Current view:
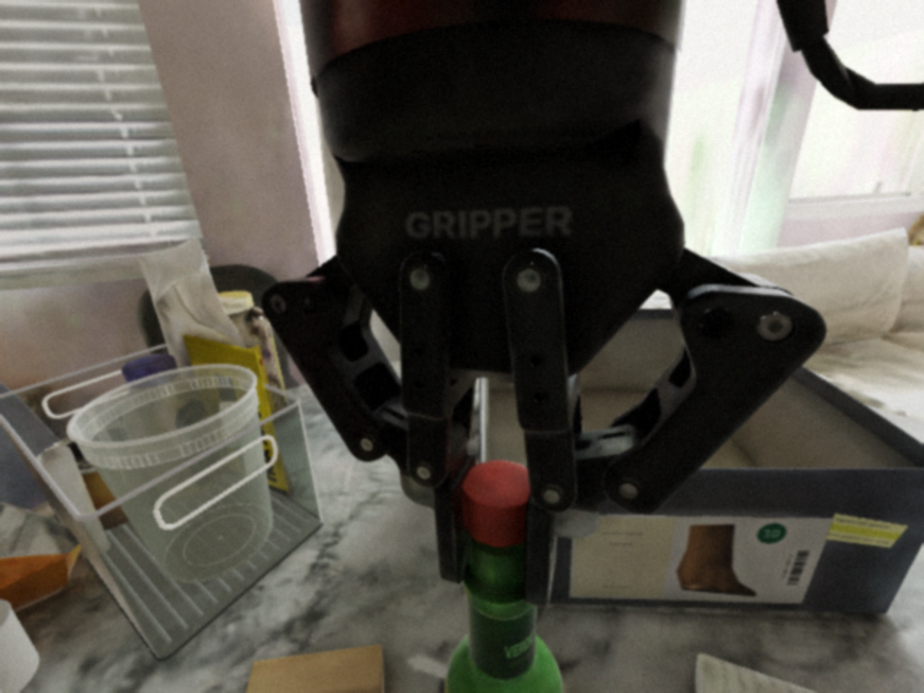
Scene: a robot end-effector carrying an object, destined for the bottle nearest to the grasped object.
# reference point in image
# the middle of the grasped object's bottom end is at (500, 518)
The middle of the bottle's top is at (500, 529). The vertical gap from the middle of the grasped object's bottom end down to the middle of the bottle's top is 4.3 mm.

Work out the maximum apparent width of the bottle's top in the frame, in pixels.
63
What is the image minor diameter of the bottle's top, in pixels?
49
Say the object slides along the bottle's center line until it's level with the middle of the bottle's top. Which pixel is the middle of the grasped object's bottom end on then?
(500, 528)
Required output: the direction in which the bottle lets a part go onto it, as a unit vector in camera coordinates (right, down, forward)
[0.04, 0.92, 0.38]
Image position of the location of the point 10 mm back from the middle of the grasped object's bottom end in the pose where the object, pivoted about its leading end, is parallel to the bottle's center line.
(499, 494)
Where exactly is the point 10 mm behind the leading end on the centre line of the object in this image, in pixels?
(499, 493)
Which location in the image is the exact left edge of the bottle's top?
(469, 528)
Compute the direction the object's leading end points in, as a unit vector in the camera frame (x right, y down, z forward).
[0.06, 0.94, 0.35]
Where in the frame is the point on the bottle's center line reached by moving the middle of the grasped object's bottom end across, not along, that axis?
(500, 519)
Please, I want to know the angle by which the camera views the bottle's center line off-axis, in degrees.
44
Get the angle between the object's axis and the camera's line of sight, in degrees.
47
